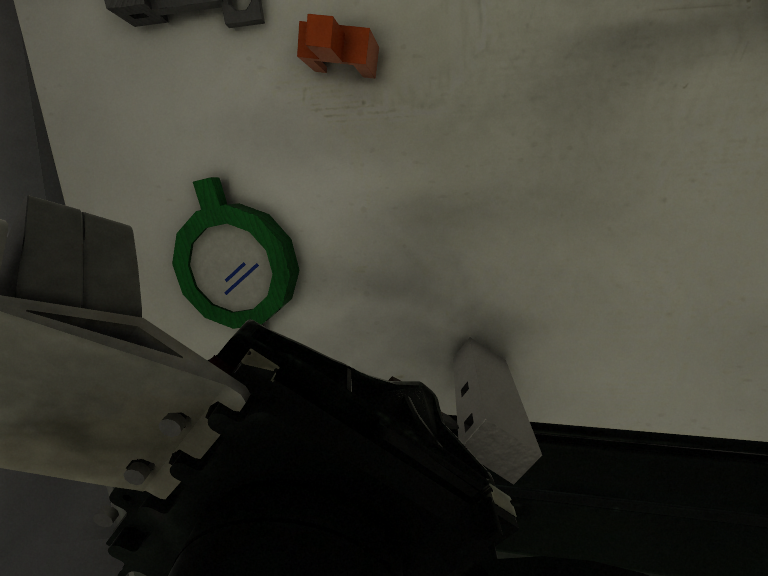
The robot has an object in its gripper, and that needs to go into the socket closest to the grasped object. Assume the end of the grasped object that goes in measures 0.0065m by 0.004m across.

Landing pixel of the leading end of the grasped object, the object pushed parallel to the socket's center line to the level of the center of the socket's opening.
(465, 430)
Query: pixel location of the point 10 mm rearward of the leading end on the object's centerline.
(445, 420)
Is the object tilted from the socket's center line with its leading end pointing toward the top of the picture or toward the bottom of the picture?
Up
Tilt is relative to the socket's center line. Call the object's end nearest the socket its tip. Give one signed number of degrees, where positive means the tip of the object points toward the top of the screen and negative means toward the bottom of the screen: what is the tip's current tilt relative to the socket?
4.7
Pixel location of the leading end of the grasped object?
(457, 426)
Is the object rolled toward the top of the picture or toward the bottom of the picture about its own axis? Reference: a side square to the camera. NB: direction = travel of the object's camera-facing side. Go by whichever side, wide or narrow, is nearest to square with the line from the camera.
Down
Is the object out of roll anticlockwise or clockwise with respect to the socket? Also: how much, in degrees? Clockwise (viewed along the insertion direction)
Hard to tell from this view: somewhere between 21.0° clockwise and 21.0° anticlockwise. A closer look or another angle would help.
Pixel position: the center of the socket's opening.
(468, 422)
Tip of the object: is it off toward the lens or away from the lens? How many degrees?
Away from the lens, 22.5°
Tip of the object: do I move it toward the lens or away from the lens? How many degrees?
Toward the lens, 22.5°
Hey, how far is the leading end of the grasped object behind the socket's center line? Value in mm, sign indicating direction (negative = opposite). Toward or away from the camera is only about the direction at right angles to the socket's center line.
-1
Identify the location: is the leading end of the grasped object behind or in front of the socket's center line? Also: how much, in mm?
1 mm in front
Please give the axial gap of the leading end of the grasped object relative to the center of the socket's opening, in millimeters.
5
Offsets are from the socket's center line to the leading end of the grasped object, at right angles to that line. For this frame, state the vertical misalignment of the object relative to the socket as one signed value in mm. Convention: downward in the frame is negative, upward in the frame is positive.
-5 mm
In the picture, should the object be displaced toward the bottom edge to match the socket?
No
